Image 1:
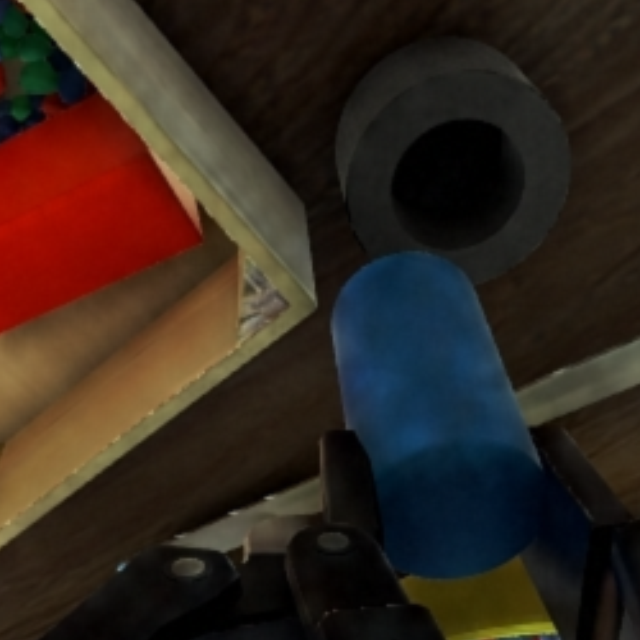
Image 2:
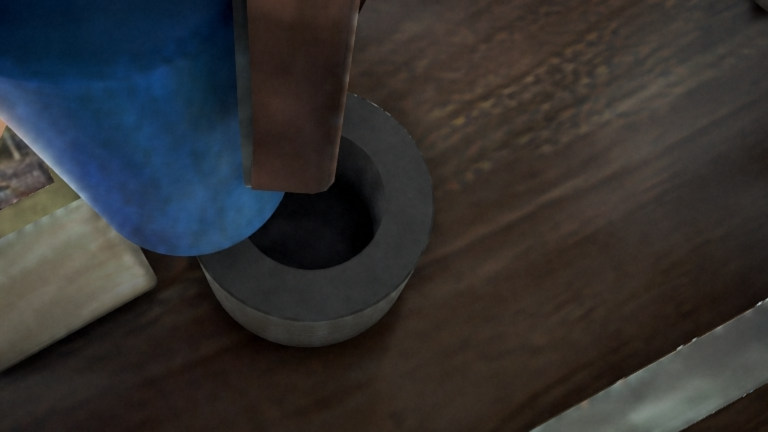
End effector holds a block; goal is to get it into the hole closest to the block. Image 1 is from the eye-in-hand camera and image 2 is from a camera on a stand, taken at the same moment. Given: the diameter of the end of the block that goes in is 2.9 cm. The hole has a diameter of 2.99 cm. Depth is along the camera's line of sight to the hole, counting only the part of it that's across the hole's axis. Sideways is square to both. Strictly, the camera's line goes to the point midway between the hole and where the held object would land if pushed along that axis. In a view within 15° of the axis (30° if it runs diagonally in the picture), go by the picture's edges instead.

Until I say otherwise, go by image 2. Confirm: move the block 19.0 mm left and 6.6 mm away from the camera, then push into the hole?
Not yet. That move goes the wrong way. Swing the block's tail end 4.1° away from the camera, pivoting on its leading end. Move the block 19.0 mm right and 6.6 mm away from the camera. Then push it straight in.
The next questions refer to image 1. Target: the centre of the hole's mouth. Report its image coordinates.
(457, 187)
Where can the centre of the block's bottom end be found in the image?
(403, 316)
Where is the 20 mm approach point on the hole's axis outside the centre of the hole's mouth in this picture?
(473, 219)
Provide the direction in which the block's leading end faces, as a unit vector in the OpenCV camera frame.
[0.02, -0.64, 0.77]
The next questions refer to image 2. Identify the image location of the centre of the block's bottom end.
(190, 157)
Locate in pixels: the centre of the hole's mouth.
(311, 197)
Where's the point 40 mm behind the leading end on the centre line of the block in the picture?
(132, 21)
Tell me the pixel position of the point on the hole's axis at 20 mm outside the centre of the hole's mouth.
(313, 159)
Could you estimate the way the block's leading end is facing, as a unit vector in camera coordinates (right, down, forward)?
[-0.11, 0.24, 0.96]
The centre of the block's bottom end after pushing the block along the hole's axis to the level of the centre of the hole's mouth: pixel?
(218, 239)
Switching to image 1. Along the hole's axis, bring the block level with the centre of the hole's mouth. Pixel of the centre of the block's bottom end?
(380, 237)
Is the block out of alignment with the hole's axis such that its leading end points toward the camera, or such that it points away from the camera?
toward
